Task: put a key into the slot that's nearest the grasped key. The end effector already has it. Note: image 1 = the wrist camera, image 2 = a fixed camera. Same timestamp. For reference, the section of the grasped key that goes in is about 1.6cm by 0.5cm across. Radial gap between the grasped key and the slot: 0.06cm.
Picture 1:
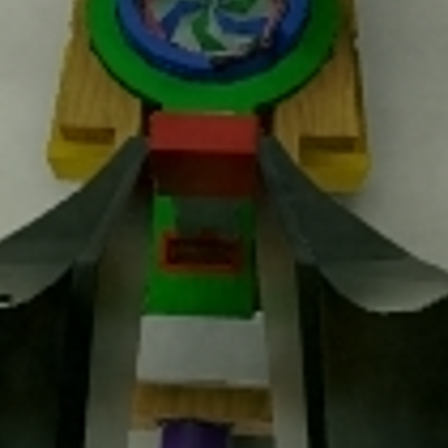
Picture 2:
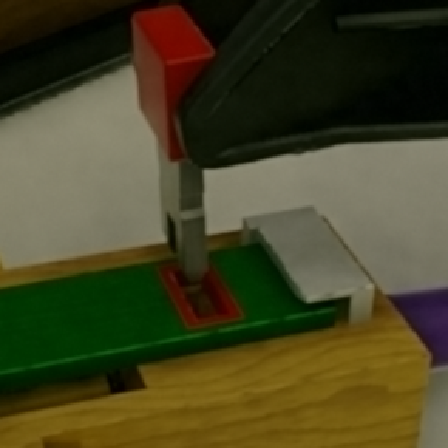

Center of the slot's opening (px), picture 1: [201, 251]
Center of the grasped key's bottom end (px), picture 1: [208, 235]
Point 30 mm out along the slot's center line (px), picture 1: [200, 208]
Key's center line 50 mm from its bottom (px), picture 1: [203, 136]
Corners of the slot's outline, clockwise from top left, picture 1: [169, 239], [234, 241], [234, 265], [168, 262]
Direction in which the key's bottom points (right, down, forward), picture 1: [0.03, 0.56, 0.83]
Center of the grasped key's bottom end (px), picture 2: [185, 264]
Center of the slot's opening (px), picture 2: [198, 291]
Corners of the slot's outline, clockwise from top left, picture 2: [171, 271], [200, 266], [227, 312], [197, 318]
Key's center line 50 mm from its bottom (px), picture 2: [173, 42]
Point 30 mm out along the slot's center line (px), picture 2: [200, 165]
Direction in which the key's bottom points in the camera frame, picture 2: [0.04, 0.79, 0.61]
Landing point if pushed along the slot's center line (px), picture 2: [185, 288]
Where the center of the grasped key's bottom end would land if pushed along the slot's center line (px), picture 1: [208, 243]
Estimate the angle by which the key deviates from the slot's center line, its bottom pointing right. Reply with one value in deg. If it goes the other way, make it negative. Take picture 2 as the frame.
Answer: 2
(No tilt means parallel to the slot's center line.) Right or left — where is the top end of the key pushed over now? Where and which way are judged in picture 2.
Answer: It is pushed over to the left.
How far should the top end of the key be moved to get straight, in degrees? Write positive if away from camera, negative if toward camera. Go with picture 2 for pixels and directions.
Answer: +2°
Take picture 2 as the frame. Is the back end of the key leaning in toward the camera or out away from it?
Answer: toward
